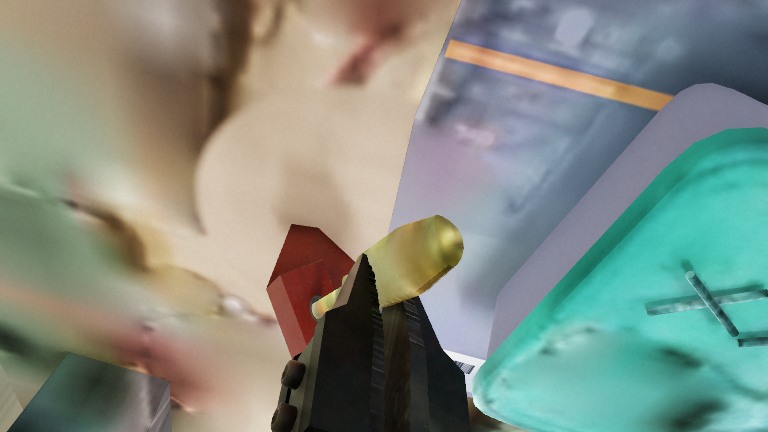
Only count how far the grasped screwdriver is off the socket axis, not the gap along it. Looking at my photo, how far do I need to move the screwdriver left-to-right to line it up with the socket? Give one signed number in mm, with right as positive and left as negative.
+2.0 mm

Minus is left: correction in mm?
2.0 mm

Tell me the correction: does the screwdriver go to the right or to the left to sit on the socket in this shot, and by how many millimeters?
To the right, 2.0 millimeters

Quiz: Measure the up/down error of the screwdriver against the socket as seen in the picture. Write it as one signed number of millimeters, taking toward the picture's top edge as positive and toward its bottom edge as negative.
-0.9 mm

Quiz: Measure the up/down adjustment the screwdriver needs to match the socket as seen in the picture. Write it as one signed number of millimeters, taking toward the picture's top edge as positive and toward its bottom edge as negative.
+0.9 mm
